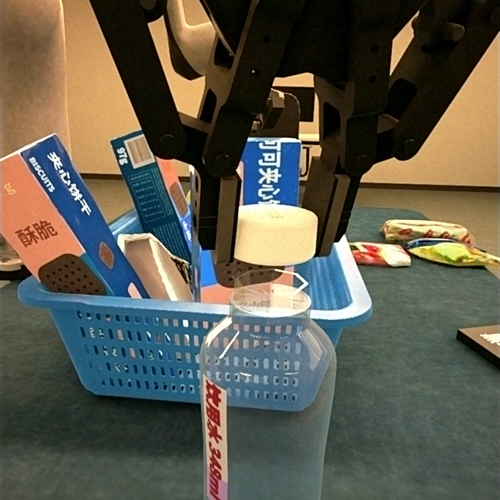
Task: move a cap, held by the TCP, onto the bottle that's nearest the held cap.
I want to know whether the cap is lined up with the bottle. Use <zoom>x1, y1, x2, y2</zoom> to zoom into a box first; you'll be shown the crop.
<zoom>200, 170, 350, 320</zoom>
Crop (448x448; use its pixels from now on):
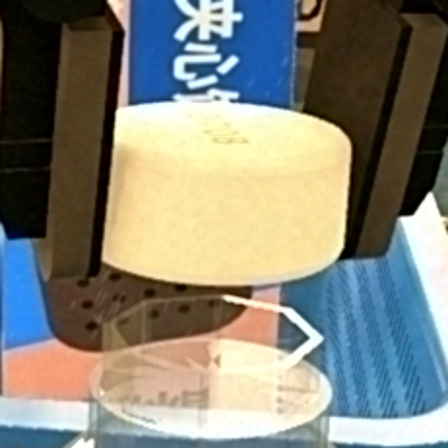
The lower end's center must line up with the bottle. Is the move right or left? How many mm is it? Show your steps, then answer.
Lower end at (210, 245), bottle at (212, 331)
Gap along the axis ≈ 11.9 mm
Pushed straight on, it lands at (207, 325)
Its miss has a component of 5.0 px left
Scale that way ≈ 7.17 px/mm
Offset = 5.0 / 7.17 = 0.7 mm
So: right, 0.7 mm
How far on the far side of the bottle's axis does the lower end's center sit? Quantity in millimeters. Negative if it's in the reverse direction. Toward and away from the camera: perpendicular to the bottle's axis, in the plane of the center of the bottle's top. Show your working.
Lower end at (210, 245), bottle at (212, 331)
Gap along the axis ≈ 11.9 mm
Pushed straight on, it lands at (207, 325)
Its miss has a component of 6.0 px farther from the camera
Scale that way ≈ 2.6 px/mm
Offset = 6.0 / 2.6 = 2.3 mm
So: 2.3
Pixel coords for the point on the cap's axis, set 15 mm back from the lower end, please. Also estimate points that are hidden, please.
(216, 139)
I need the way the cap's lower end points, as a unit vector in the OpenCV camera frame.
[-0.03, 0.95, 0.31]
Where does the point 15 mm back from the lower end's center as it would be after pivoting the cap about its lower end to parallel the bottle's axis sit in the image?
(215, 138)
